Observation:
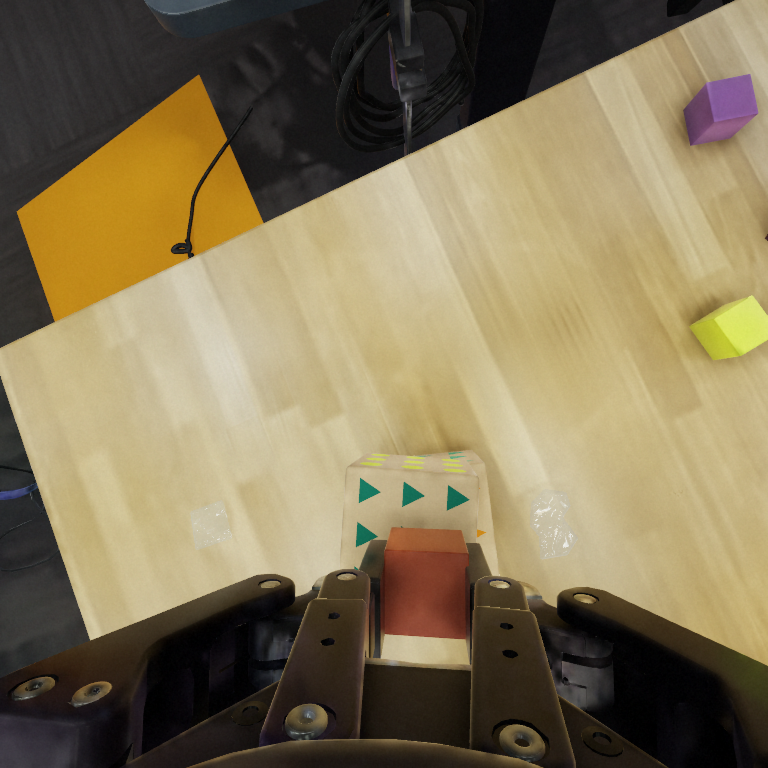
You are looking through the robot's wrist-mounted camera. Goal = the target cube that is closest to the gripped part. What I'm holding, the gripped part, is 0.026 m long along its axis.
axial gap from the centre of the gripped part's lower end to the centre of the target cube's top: 17 mm
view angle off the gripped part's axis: 19°
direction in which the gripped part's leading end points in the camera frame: [0.10, 0.05, 0.99]
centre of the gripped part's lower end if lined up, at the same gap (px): (405, 553)
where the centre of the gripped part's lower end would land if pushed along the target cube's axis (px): (426, 548)
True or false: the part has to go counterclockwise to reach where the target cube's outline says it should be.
False.
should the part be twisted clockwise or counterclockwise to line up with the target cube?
clockwise
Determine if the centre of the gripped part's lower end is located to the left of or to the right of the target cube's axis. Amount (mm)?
right, 8 mm
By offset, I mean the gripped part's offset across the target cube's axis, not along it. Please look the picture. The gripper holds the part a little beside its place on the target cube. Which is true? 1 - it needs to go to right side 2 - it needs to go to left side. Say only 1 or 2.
2
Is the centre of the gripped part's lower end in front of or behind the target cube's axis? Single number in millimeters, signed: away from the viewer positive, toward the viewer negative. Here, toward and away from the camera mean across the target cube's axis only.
2
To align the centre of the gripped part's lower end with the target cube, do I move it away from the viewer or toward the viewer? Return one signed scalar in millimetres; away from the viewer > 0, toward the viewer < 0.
-2
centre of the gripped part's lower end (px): (425, 563)
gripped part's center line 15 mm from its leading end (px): (425, 580)
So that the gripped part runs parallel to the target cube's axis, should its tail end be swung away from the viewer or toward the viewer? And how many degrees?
0°
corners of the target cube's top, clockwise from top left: (345, 466), (479, 477), (472, 616), (336, 600)
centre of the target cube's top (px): (407, 539)
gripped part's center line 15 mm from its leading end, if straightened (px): (425, 580)
